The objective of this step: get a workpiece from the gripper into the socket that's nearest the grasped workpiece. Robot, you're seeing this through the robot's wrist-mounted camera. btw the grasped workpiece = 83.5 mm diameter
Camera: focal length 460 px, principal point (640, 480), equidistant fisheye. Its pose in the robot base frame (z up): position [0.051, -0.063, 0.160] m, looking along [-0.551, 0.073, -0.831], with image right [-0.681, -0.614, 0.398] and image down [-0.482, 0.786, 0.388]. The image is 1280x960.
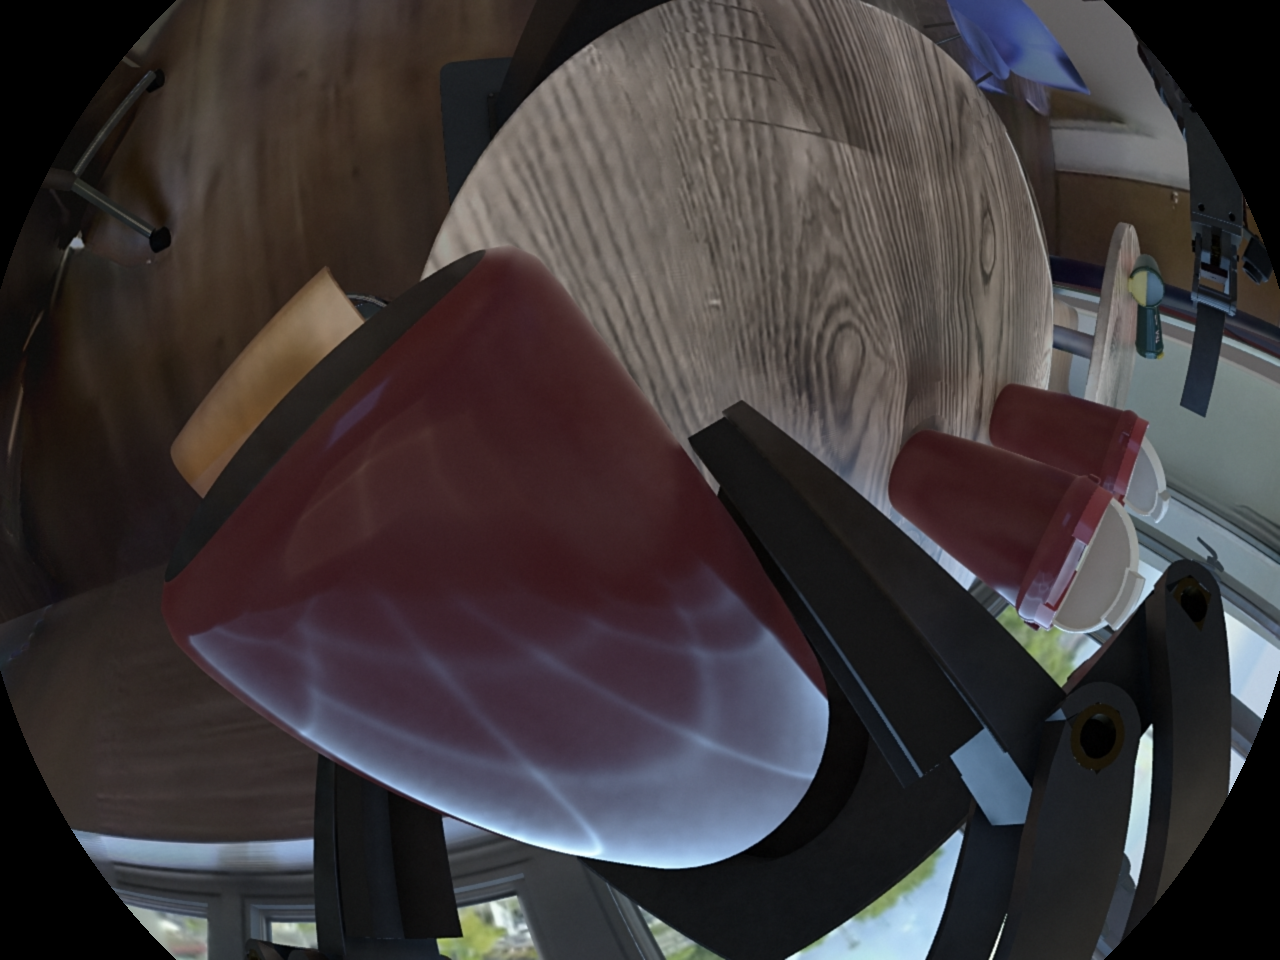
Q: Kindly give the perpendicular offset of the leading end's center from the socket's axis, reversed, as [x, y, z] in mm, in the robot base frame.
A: [-0.2, -2.4, 2.8]
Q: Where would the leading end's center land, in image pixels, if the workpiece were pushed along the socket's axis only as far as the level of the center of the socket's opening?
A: (725, 734)
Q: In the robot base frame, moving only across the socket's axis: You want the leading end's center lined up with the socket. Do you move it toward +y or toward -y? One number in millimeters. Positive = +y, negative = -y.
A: -2
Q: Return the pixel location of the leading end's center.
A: (671, 718)
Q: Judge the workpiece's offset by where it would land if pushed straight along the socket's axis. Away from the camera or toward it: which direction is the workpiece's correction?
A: Toward the camera.
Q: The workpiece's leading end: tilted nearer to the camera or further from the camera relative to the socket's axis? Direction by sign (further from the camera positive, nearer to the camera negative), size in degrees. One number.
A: +11.9
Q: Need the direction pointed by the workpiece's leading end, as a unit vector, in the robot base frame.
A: [-0.95, 0.31, -0.10]
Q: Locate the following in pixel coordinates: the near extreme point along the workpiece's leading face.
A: (820, 762)
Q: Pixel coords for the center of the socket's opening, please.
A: (735, 736)
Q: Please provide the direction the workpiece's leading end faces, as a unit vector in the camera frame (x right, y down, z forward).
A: [0.41, 0.66, 0.63]
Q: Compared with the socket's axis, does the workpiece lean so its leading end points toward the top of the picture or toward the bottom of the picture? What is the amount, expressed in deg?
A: Down, 6.9°
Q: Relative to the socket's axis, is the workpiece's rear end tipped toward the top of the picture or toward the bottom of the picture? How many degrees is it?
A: Up, 6.9°
